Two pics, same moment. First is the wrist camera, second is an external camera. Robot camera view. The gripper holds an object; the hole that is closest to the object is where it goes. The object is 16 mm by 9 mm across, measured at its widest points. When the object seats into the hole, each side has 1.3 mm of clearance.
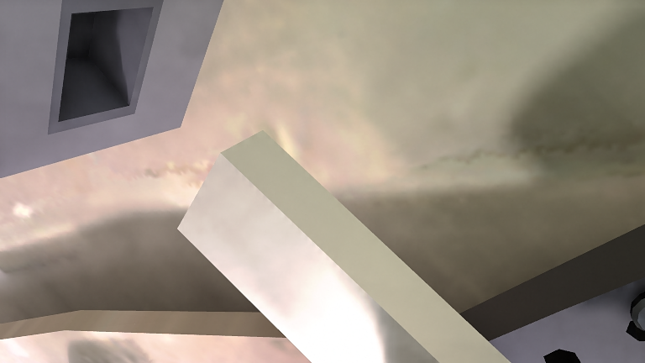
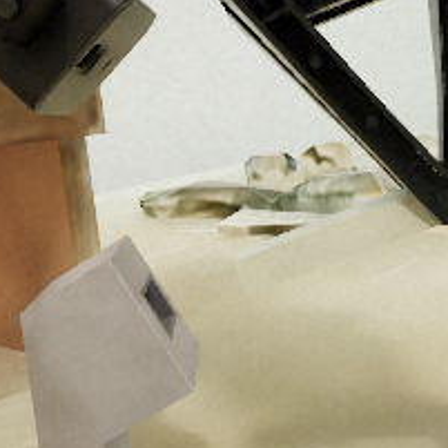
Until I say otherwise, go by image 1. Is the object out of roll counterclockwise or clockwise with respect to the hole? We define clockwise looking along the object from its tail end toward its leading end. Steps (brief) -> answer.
Across its leading end, its midline runs from (197, 193) to (239, 168)
Matched to the hole, that would run from (196, 194) to (240, 166)
So it's rolled about 4° clockwise
So: Clockwise
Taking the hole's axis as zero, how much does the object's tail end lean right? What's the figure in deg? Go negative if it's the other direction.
6
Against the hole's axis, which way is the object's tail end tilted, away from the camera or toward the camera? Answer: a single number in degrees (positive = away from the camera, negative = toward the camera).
9
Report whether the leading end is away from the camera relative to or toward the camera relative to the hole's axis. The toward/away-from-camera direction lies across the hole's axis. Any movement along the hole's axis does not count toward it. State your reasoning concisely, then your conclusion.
Image 1: leading end at (219, 180), hole at (104, 65)
Image 2: leading end at (241, 272), hole at (159, 304)
Let g be the gap along the axis, d the offset away from image 1's camera, and s the offset to the right in image 1
s ≈ 1.9 mm
In image 1 it looks 20.0 mm out along the axis: 0.77 g + 0.64 d - 0.01 s = 20.0
In image 2 it looks 22.4 mm out along the axis: 0.97 g - 0.15 d + 0.17 s = 22.4
Solving: g = 23.3 mm, d = 3.3 mm
So: Away
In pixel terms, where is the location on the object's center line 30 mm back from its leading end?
(381, 336)
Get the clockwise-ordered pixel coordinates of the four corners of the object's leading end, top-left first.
(220, 152), (262, 129), (218, 201), (177, 228)
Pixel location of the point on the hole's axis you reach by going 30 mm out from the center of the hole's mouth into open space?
(233, 219)
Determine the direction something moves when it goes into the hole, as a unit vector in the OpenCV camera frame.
[-0.65, -0.70, 0.27]
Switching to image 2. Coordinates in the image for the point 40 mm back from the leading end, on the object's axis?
(392, 216)
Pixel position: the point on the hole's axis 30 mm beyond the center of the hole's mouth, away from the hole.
(255, 246)
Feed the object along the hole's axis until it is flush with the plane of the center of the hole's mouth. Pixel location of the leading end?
(166, 317)
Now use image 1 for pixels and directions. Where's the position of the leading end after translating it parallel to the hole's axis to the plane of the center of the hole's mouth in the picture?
(125, 70)
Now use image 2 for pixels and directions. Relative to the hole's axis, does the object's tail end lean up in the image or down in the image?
Down
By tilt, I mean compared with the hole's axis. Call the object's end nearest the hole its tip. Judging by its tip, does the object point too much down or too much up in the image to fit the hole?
up
